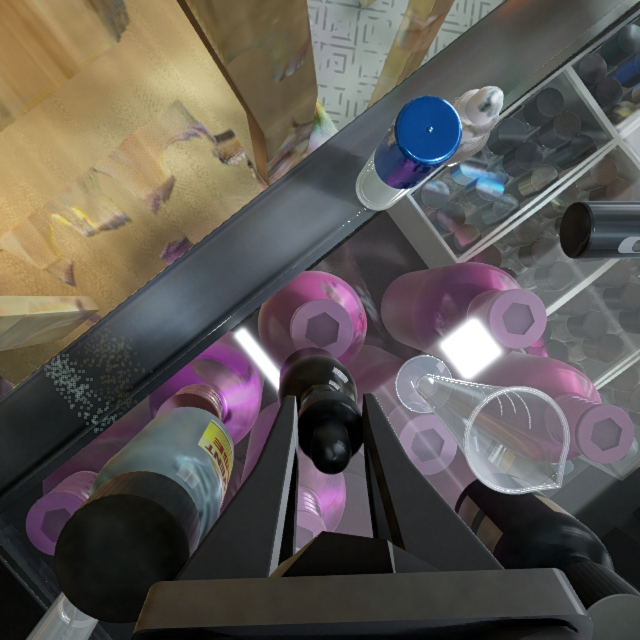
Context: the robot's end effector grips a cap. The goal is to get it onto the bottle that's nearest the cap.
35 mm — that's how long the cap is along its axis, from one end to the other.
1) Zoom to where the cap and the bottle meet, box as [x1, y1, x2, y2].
[290, 350, 420, 480]
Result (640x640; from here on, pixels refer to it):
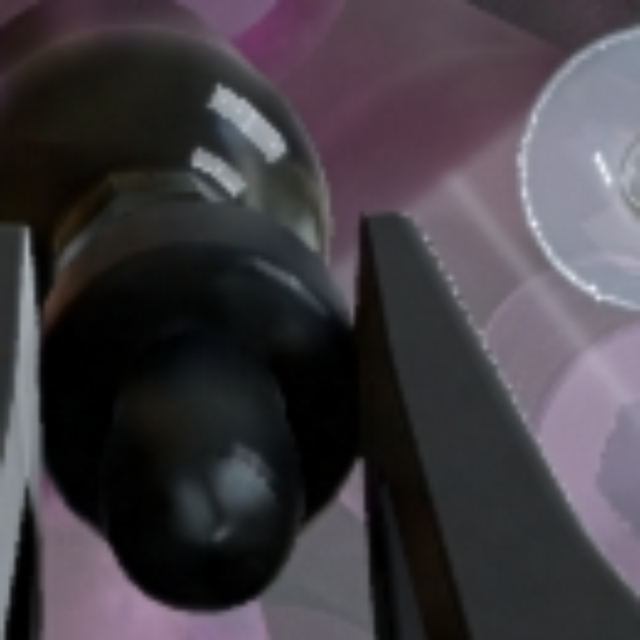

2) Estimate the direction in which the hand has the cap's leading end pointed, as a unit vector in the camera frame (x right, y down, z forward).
[0.01, -0.11, 0.99]

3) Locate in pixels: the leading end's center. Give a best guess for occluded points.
(196, 351)

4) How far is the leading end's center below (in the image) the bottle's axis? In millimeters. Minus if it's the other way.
-2.2

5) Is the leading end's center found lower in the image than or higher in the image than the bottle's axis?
higher

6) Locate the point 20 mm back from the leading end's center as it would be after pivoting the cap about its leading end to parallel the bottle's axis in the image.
(228, 431)

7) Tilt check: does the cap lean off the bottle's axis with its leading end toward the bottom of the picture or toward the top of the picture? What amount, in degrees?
up, 4 degrees

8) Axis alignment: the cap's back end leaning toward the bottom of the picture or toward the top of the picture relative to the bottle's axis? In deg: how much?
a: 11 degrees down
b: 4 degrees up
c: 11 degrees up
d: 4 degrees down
d

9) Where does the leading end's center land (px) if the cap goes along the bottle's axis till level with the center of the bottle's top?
(161, 264)

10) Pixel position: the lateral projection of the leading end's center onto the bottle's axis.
(195, 382)

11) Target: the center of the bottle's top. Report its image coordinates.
(161, 291)

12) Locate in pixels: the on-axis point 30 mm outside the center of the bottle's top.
(197, 387)

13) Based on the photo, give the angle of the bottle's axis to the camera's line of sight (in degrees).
13 degrees

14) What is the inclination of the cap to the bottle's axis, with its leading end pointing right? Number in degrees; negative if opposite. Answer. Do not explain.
5

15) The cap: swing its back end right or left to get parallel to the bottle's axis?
right
